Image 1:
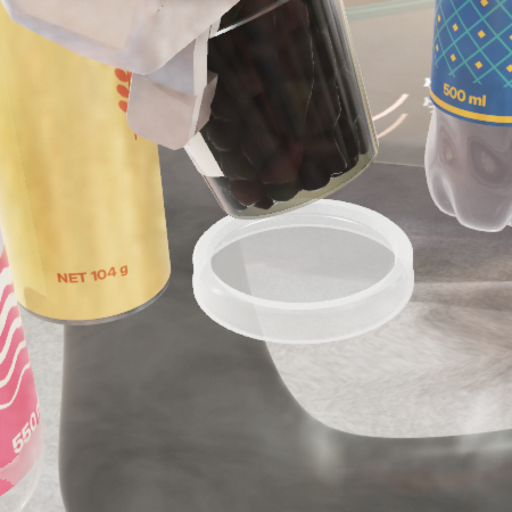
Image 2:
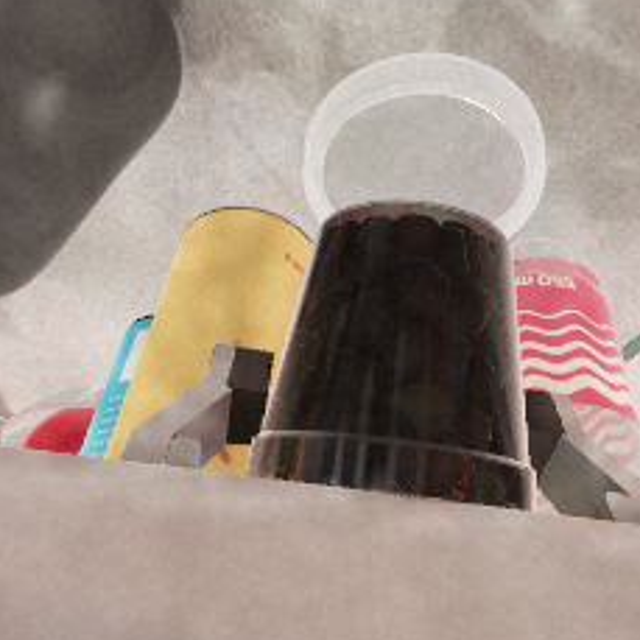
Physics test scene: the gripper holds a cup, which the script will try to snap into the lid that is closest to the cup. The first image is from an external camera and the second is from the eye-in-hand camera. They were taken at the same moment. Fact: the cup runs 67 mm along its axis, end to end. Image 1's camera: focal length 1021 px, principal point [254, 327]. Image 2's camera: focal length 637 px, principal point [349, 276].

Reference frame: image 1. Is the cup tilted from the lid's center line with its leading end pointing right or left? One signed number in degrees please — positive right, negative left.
20.6
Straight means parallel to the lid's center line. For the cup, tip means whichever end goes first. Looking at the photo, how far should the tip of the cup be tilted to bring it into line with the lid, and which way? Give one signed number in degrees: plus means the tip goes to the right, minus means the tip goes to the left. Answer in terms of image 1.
-20.6°
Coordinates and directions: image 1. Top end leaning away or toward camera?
away
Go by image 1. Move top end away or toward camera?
toward
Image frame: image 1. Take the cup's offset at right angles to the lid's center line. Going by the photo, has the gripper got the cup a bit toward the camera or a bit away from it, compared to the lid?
A bit away from the camera, 2.8 mm.
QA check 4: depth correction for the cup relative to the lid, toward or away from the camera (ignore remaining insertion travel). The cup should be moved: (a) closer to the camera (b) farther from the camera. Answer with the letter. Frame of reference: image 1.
a
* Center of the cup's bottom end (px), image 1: [300, 178]
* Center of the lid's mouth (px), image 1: [302, 249]
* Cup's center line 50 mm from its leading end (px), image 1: [235, 22]
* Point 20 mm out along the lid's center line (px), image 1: [301, 192]
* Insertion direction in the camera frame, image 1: [0.04, 0.81, 0.58]
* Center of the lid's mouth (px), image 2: [422, 186]
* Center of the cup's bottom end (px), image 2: [412, 244]
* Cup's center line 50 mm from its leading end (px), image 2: [393, 437]
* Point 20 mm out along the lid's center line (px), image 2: [422, 234]
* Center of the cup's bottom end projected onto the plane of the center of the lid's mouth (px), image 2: [412, 187]
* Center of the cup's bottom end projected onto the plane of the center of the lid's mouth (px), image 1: [302, 244]
